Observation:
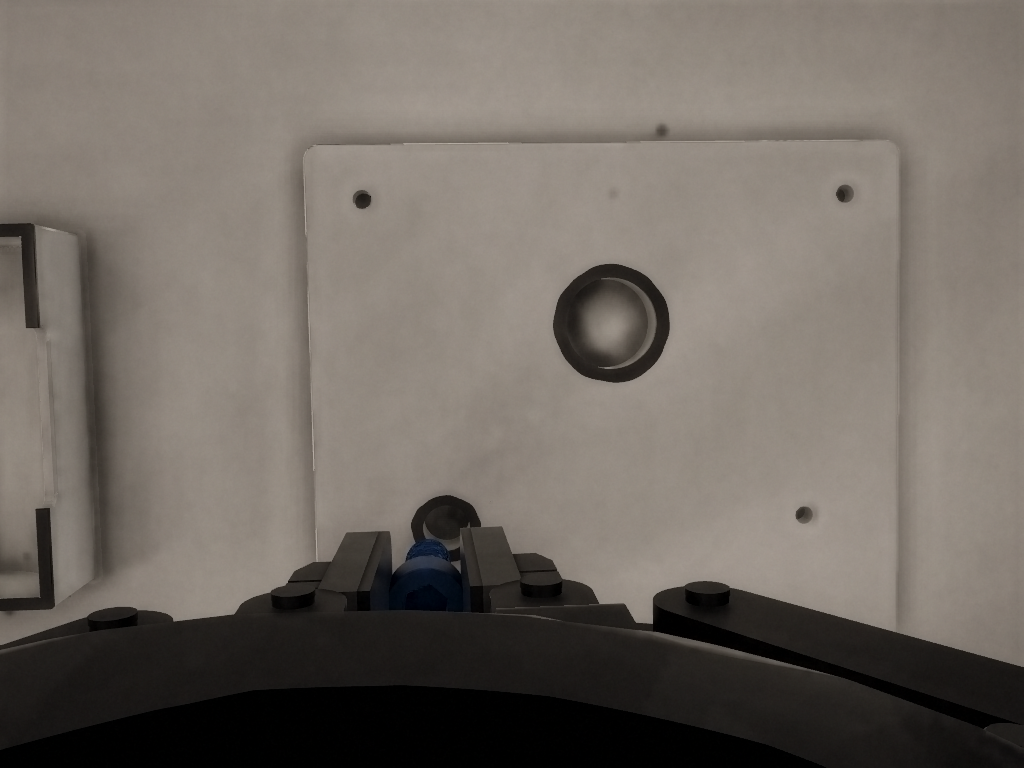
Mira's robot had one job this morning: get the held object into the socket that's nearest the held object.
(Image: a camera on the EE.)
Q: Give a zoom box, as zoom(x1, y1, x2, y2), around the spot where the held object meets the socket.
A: zoom(330, 500, 510, 680)
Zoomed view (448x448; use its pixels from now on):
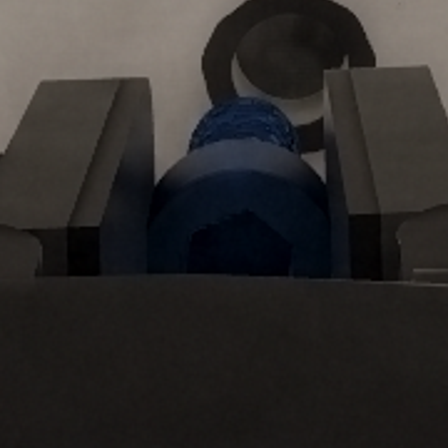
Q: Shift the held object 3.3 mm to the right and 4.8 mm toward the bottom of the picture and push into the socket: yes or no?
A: No. That move goes the wrong way. Shift the held object 3.3 mm to the right and 4.8 mm toward the top of the picture. Then push it straight in.
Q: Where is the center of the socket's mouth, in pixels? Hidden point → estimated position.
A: [290, 71]
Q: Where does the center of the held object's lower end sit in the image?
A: [244, 151]
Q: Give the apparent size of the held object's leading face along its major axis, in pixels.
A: 113 px
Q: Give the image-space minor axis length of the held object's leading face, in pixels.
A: 108 px
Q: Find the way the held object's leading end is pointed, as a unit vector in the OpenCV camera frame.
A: [-0.08, -0.07, 0.99]
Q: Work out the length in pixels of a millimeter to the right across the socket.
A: 13.3
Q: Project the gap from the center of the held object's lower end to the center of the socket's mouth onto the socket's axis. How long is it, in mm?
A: Unclear when looking along the axis: probably 0 to 16 mm. A side view would help.
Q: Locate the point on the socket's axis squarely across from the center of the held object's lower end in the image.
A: [289, 85]
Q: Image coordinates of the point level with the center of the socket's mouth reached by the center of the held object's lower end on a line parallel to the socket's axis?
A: [246, 135]
